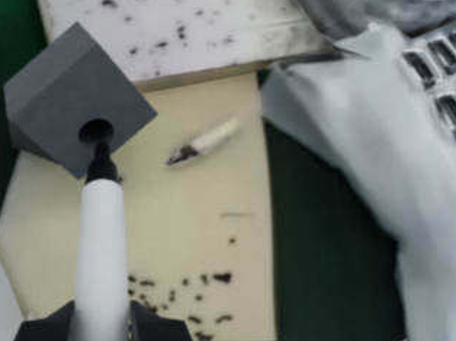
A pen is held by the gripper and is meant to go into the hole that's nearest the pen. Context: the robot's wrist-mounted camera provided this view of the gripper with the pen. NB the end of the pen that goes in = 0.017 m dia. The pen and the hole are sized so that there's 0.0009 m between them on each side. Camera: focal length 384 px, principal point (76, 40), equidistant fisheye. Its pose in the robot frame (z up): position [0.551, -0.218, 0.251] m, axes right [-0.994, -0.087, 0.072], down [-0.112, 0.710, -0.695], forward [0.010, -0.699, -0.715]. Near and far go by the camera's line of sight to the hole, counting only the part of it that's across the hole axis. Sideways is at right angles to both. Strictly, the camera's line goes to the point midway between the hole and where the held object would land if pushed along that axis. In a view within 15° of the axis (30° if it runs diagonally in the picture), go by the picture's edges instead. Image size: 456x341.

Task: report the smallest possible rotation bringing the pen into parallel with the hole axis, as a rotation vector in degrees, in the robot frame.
[10, -5, 14]
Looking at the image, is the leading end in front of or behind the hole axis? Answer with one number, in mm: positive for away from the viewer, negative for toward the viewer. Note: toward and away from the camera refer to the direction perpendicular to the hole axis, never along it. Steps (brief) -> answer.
Leading end at (102, 142), hole at (96, 135)
Gap along the axis ≈ 10.9 mm
Pushed straight in, it lands at (96, 131)
Its miss has a component of 2.9 px toward the viewer
Scale that way ≈ 1.62 px/mm
Offset = 2.9 / 1.62 = 1.8 mm
Answer: -1.8
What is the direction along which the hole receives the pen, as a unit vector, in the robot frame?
[0.26, -0.83, -0.49]
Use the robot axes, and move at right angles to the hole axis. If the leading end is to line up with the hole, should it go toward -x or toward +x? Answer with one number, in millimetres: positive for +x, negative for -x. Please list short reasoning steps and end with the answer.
Move to the right ≈ -0.8 mm, along [-0.82, -0.46, 0.34]
Move away from the viewer ≈ 1.8 mm, along [-0.51, 0.32, -0.80]
x: -0.8 × -0.82 + 1.8 × -0.51 = -0.3 mm
Answer: -0.3
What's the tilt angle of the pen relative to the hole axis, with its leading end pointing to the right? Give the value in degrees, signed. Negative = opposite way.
+18
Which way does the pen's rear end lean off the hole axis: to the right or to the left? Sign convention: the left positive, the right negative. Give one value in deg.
+18
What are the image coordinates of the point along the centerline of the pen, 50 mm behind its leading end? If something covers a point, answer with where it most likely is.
(102, 225)
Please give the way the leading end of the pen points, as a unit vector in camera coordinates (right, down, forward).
[0.05, -0.43, 0.90]
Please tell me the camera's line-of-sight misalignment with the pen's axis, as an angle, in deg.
41°
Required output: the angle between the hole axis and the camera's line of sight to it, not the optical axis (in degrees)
34°
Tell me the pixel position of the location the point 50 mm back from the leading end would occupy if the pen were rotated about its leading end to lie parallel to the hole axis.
(138, 208)
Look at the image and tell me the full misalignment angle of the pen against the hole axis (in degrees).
18°
